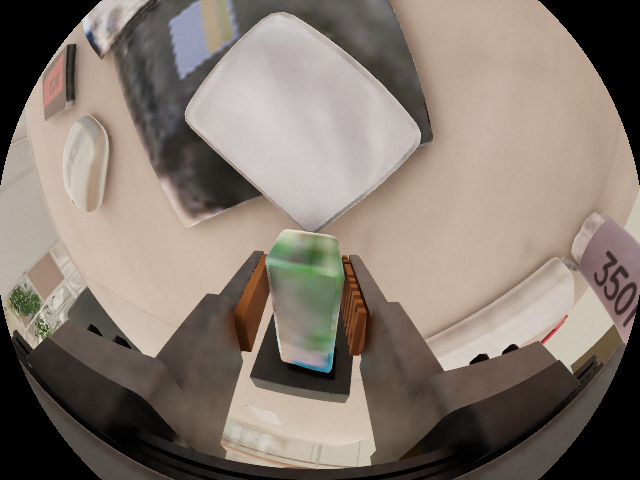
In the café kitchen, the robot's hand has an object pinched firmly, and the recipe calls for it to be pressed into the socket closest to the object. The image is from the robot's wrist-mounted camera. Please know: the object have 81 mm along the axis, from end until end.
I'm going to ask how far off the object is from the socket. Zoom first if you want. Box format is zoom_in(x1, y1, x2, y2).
zoom_in(200, 210, 430, 440)
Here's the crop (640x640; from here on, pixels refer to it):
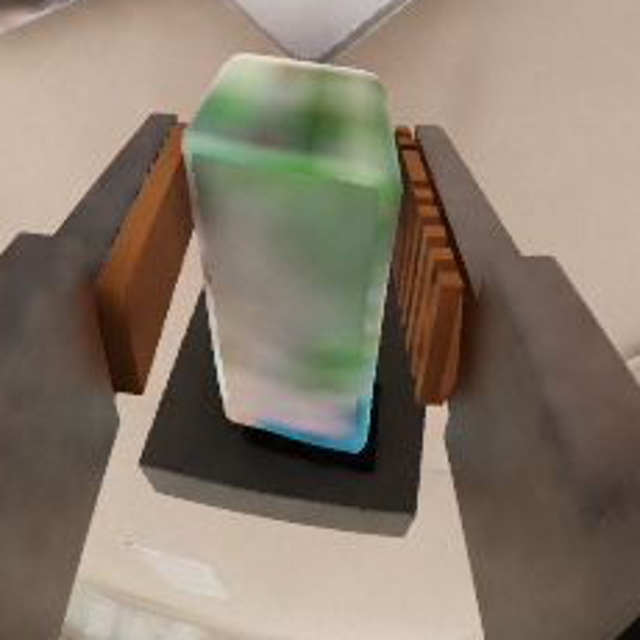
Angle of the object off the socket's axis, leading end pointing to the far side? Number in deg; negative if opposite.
-1
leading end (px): (301, 399)
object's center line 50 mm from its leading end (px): (298, 255)
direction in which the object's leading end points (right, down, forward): [-0.03, 0.83, 0.55]
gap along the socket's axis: 11 mm
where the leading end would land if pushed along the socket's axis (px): (302, 419)
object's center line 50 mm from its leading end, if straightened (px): (299, 261)
